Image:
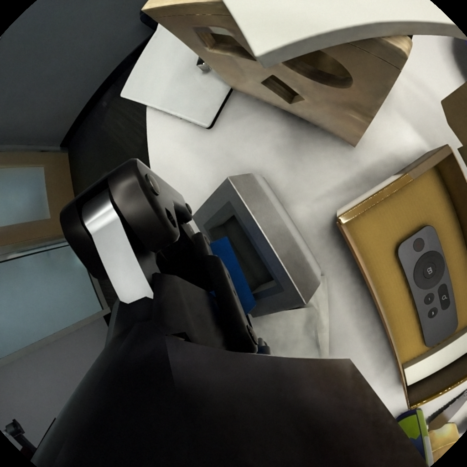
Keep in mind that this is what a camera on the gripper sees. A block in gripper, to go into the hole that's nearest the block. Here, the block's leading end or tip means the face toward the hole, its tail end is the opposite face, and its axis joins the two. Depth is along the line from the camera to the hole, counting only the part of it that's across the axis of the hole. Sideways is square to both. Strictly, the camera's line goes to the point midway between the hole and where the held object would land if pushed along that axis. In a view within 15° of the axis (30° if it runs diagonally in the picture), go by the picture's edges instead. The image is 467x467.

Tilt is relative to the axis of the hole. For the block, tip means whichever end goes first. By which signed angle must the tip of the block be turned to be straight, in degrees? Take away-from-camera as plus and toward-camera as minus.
-9°

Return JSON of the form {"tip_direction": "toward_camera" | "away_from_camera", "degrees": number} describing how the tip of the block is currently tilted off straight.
{"tip_direction": "away_from_camera", "degrees": 9}

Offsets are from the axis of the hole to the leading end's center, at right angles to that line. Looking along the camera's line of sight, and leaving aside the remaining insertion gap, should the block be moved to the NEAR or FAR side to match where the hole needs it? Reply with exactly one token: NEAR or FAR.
NEAR

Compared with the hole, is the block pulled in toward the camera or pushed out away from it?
Pushed out

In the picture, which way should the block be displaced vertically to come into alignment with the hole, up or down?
Up

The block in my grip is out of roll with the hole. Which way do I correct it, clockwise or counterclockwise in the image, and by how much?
Counterclockwise, by 10°.

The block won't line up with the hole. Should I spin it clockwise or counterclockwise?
Spin it 10° counterclockwise.

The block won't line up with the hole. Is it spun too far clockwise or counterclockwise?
It's spun 10° too far clockwise.
